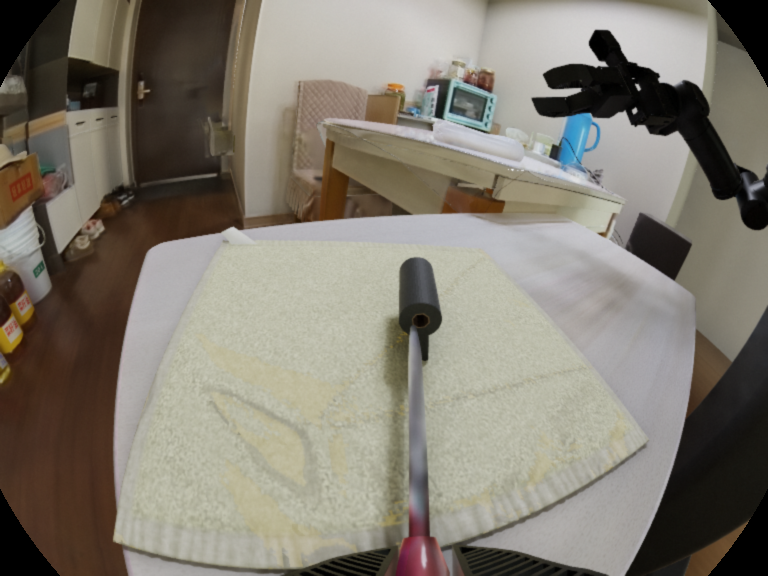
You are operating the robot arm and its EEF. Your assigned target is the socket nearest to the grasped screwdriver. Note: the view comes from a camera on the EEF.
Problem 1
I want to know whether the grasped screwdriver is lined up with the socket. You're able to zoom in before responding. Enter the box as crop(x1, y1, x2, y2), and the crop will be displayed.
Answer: crop(360, 280, 460, 380)
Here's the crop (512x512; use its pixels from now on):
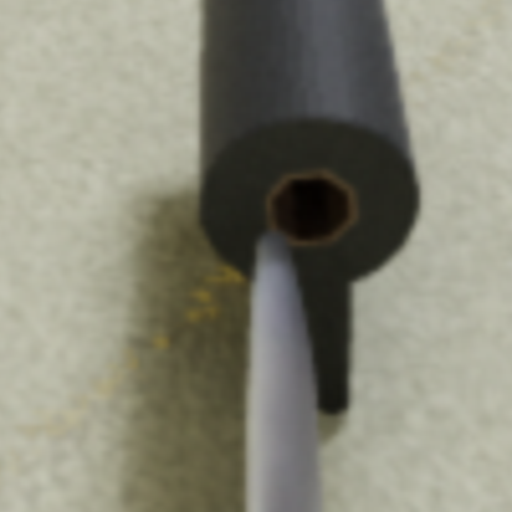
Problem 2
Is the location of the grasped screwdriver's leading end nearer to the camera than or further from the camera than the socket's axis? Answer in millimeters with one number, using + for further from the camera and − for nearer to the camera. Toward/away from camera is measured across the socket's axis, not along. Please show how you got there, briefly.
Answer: Leading end at (273, 239), socket at (309, 209)
Gap along the axis ≈ 1.6 mm
Pushed straight in, it lands at (272, 229)
Its miss has a component of 17.1 px further from the camera
Scale that way ≈ 8.18 px/mm
Offset = 17.1 / 8.18 = 2.1 mm
So: 2.1
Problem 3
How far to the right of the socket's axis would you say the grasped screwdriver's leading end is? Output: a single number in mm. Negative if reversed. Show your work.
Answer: Leading end at (273, 239), socket at (309, 209)
Gap along the axis ≈ 1.6 mm
Pushed straight in, it lands at (272, 229)
Its miss has a component of 38.3 px to the left
Scale that way ≈ 10.44 px/mm
Offset = 38.3 / 10.44 = 3.7 mm
So: -3.7
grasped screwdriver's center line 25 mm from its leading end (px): (279, 429)
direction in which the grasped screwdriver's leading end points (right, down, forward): [0.06, -0.53, 0.85]
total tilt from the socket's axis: 1°
